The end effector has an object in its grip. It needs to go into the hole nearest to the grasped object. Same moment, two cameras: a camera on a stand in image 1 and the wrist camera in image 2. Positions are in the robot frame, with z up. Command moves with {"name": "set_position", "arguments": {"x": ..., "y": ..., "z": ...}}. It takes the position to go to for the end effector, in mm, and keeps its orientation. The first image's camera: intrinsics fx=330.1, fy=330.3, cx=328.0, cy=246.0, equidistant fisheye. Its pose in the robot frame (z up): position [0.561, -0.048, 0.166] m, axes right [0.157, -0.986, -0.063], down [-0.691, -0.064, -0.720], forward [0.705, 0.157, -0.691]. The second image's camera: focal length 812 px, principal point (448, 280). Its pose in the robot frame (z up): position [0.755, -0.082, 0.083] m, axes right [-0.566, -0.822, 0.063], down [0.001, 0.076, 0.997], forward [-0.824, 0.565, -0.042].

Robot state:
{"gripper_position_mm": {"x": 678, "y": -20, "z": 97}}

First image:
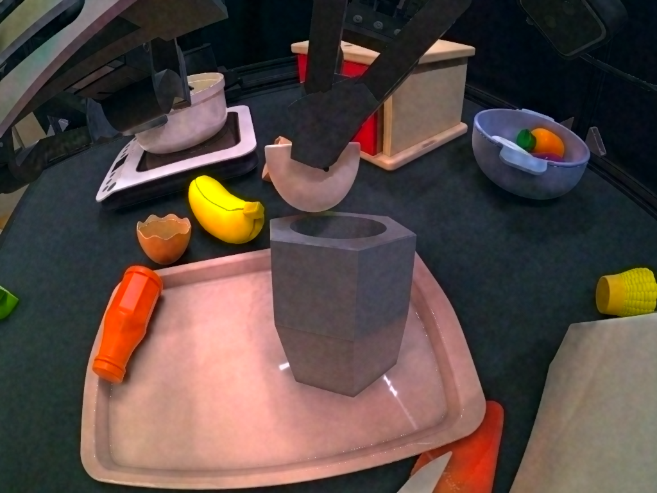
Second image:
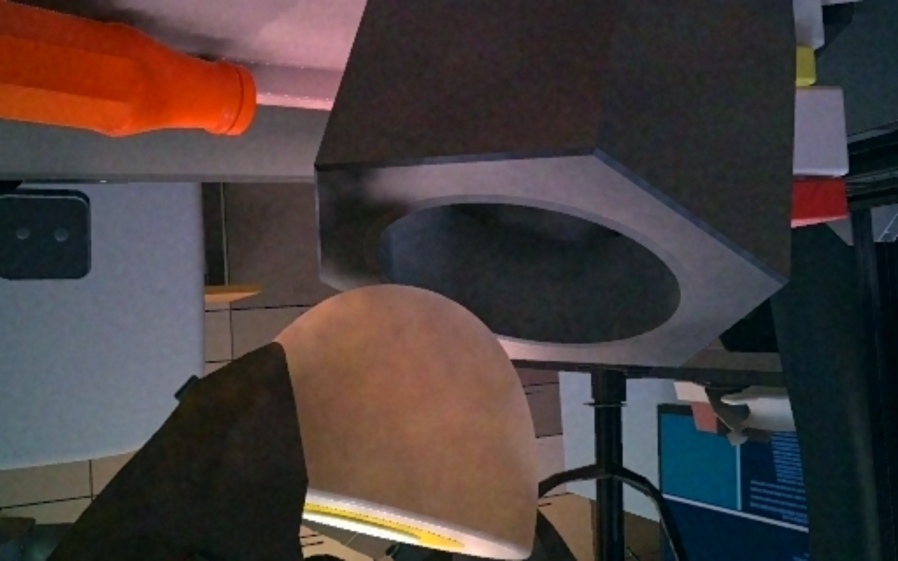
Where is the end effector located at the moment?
{"x": 678, "y": -20, "z": 97}
